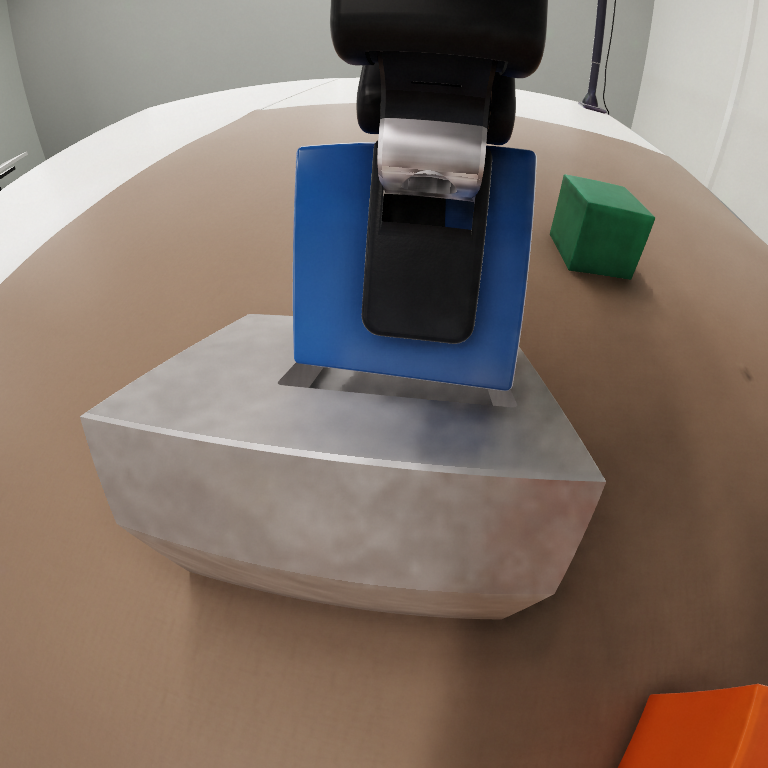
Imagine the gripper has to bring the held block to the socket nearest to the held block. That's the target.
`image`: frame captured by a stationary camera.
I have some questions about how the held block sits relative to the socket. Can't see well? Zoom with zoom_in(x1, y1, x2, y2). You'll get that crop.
zoom_in(190, 110, 640, 560)
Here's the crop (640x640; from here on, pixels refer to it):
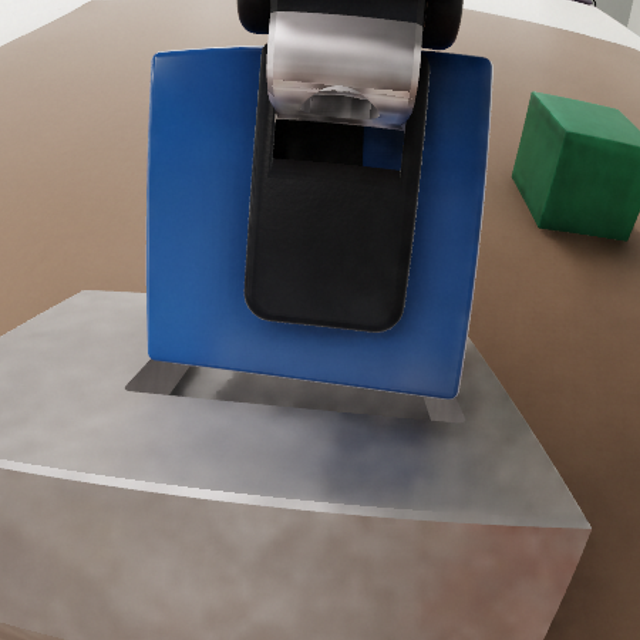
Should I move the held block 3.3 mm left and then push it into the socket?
Not yet. Twist the held block 8.2 deg counterclockwise, as seen from its back end. Then make that move, and slide it straight in.
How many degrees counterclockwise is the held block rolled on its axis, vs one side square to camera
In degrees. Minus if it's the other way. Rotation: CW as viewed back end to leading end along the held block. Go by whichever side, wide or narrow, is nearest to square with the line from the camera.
-8.8
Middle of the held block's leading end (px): [321, 339]
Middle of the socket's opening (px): [303, 350]
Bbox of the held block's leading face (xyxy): [144, 302, 457, 404]
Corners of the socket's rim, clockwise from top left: [200, 306], [421, 325], [467, 423], [121, 390]
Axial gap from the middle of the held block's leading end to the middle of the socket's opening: 2.7 mm
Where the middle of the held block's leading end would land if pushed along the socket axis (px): [320, 353]
